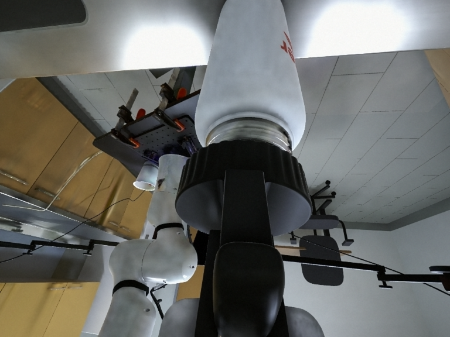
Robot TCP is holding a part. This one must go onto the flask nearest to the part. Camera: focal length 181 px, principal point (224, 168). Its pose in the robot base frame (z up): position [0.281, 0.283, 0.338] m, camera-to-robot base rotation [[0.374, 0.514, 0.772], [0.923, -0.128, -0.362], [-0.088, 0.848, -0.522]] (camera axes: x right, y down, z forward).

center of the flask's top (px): (246, 165)
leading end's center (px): (241, 182)
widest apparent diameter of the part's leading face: 121 px
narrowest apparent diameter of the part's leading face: 72 px
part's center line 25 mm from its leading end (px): (239, 222)
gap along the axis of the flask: 23 mm
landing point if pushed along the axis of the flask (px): (242, 151)
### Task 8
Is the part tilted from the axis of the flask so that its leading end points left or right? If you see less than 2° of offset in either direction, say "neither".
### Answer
neither
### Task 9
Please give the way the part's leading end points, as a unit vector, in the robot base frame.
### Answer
[0.13, -0.06, -0.99]
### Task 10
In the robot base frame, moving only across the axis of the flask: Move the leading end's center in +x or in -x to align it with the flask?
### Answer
+x
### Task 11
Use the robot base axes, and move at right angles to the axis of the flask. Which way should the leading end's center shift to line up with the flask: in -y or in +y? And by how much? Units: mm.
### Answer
2 mm -y
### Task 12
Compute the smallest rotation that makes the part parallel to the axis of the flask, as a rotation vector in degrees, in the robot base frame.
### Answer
[3, 8, 0]
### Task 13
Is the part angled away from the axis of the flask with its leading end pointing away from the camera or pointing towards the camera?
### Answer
away
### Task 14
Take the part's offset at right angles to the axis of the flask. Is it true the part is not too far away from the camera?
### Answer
Yes
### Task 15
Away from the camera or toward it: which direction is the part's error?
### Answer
Toward the camera.
